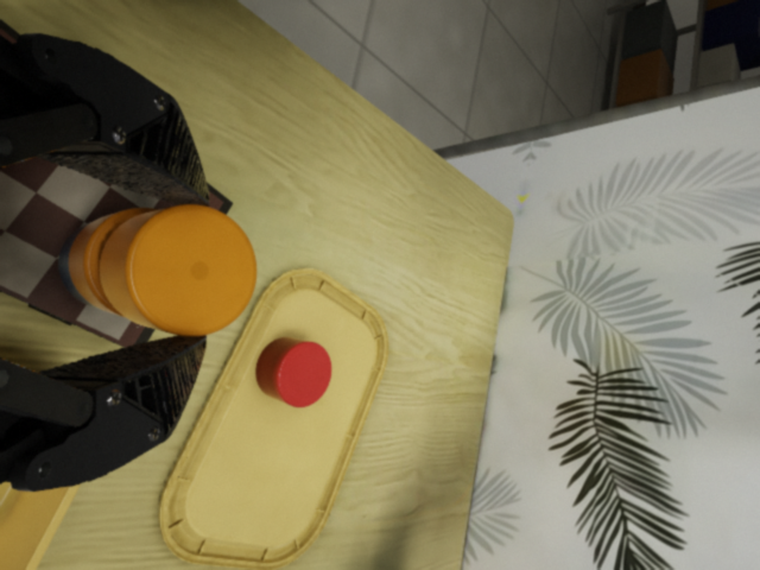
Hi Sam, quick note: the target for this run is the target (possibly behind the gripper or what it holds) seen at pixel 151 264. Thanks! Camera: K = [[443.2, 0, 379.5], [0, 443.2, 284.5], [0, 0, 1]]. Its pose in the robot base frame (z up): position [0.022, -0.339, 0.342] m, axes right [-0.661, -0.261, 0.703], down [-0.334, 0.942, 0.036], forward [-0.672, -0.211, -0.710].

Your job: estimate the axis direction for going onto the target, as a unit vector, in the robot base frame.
[0.00, 0.00, -1.00]

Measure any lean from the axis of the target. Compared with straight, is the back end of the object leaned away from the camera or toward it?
Away from the camera

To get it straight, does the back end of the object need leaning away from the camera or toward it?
Toward the camera

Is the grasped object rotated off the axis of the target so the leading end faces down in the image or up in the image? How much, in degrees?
0°

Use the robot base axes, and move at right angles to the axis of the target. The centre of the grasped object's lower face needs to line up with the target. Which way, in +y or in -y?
-y

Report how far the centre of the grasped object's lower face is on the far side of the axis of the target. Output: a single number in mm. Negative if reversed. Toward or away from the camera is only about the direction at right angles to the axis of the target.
+2.6

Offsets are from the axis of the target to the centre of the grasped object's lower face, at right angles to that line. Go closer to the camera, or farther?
Closer.

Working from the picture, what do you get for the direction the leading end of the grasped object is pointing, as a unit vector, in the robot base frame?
[0.02, 0.01, -1.00]

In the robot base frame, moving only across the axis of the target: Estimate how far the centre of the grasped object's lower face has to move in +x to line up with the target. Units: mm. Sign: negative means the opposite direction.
+3.3

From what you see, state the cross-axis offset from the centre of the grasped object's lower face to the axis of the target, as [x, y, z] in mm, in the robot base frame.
[3.3, -1.5, 0.0]
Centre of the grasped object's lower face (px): (164, 270)
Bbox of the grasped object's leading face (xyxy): [99, 212, 219, 327]
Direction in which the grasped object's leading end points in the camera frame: [-0.72, -0.03, 0.69]
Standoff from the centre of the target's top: 11.0 mm
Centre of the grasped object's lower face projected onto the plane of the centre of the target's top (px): (156, 269)
